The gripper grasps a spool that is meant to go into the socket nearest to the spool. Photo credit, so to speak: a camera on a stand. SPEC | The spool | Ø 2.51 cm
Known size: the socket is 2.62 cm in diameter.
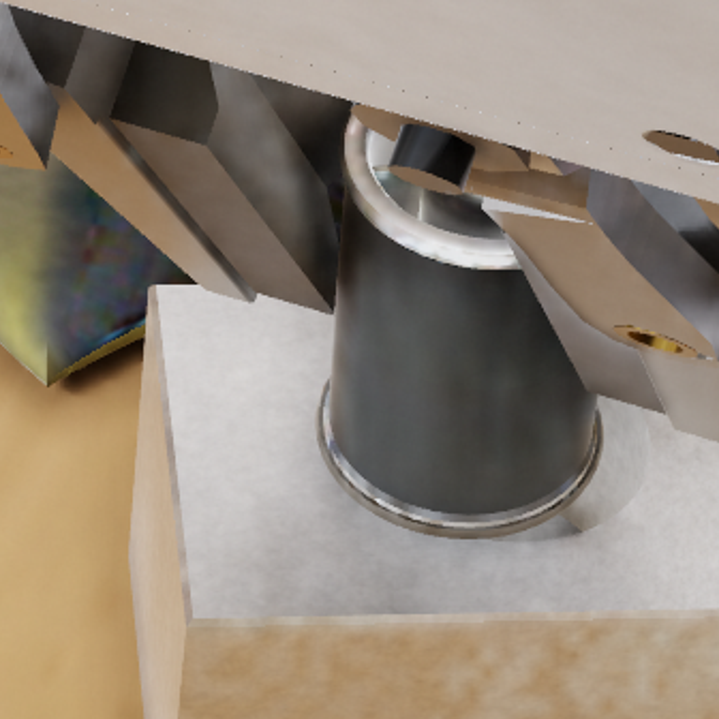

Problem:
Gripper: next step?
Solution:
Tilt the spool's upper end 3.4 degrees away from the viewer, pivoting on its leading end. Shift the spool 4 mm to the right and 3 mm away from the viewer. Then push it straight in.
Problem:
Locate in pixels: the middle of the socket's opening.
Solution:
(503, 434)
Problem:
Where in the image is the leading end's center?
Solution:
(459, 430)
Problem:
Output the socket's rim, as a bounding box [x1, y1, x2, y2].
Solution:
[355, 332, 651, 542]
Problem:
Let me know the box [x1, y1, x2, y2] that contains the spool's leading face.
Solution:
[314, 326, 603, 540]
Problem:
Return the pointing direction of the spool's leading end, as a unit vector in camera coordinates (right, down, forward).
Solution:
[-0.05, 0.68, 0.74]
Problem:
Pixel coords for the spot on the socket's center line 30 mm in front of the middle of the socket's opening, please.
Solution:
(546, 176)
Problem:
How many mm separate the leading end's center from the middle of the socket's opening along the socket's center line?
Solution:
3 mm
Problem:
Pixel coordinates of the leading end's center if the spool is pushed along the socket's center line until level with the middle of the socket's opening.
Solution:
(456, 451)
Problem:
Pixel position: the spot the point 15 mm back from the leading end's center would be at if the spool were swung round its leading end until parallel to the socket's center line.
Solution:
(478, 304)
